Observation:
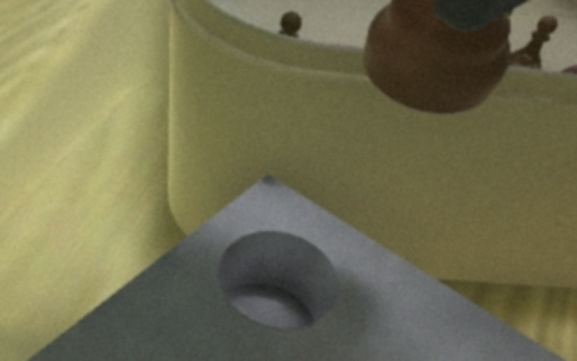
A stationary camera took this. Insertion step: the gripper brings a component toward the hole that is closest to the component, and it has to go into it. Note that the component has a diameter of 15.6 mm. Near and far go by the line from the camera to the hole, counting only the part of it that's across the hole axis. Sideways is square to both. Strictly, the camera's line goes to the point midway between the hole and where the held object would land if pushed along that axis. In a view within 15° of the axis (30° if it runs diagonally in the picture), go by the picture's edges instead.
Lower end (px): [427, 69]
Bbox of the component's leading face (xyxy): [360, 28, 494, 116]
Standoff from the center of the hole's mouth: 3.46 cm
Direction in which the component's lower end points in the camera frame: [-0.06, 0.51, 0.86]
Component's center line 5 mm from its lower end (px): [444, 28]
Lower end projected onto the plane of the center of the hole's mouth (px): [341, 262]
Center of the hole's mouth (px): [279, 276]

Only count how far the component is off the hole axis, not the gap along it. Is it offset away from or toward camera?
Away

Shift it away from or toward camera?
Toward

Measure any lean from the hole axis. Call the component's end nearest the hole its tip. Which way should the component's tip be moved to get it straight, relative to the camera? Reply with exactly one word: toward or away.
toward

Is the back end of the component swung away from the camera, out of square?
No
